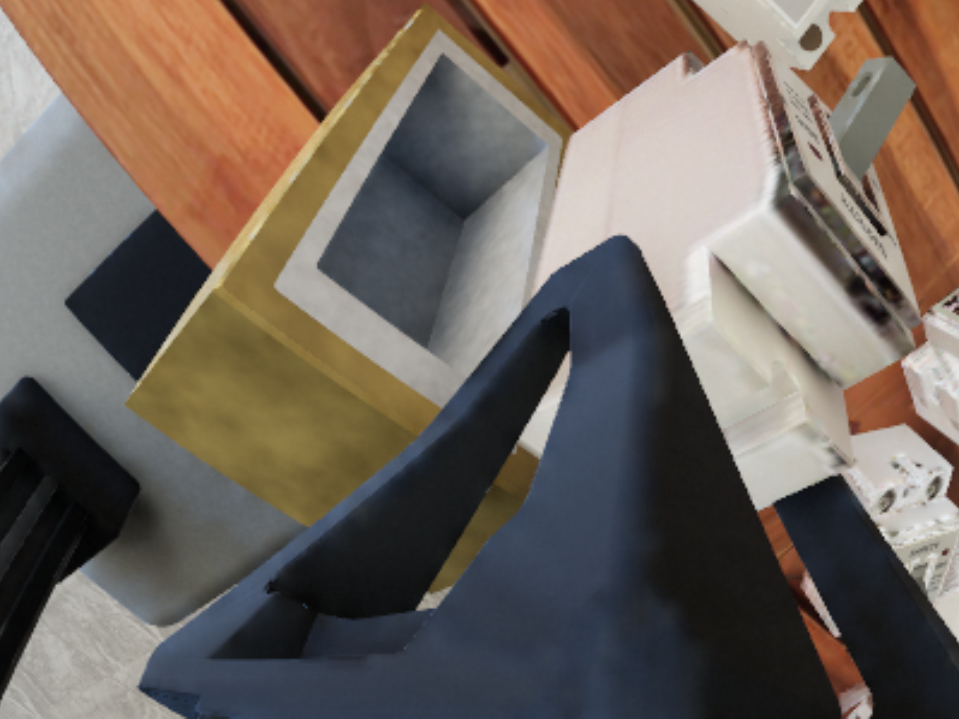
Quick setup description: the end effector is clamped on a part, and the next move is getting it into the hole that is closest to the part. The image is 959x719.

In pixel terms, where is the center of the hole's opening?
(465, 196)
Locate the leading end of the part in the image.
(611, 313)
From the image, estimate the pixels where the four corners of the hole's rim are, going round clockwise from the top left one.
(442, 52), (556, 152), (503, 403), (314, 267)
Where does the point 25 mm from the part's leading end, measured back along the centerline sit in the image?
(724, 243)
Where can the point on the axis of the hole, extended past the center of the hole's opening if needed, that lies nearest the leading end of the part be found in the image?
(505, 160)
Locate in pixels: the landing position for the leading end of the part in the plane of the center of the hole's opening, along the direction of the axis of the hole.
(565, 344)
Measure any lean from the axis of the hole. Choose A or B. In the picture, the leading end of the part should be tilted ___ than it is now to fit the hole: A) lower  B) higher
A
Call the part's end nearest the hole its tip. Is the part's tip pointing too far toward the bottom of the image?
No
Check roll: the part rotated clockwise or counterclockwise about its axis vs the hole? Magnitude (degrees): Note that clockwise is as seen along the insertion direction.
1 deg clockwise
